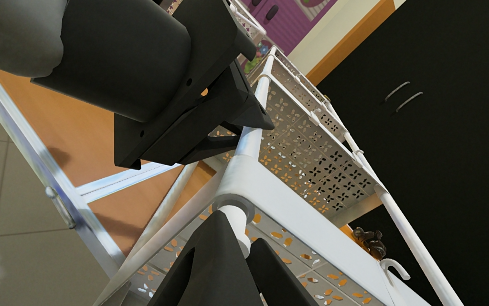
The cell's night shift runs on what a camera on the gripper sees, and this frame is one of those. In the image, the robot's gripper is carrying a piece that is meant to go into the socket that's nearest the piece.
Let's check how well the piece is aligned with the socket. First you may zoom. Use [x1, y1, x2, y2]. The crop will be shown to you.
[190, 150, 290, 250]
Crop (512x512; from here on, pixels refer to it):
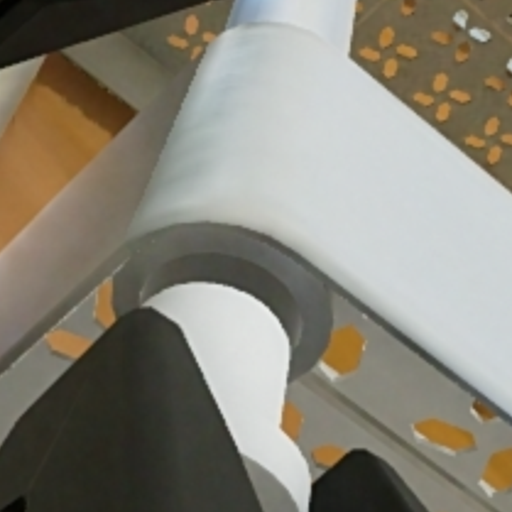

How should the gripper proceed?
Swing the piece's rear end 4° nearer to the camera, pivoting on its leading end. Shift the piece 1 mm further from the camera. Then guide it straight in.
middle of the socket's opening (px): (219, 316)
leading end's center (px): (212, 333)
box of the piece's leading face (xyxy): [134, 277, 291, 385]
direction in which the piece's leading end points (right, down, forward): [0.13, -0.56, 0.82]
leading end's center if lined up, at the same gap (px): (214, 339)
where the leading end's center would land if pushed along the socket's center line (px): (217, 311)
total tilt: 4°
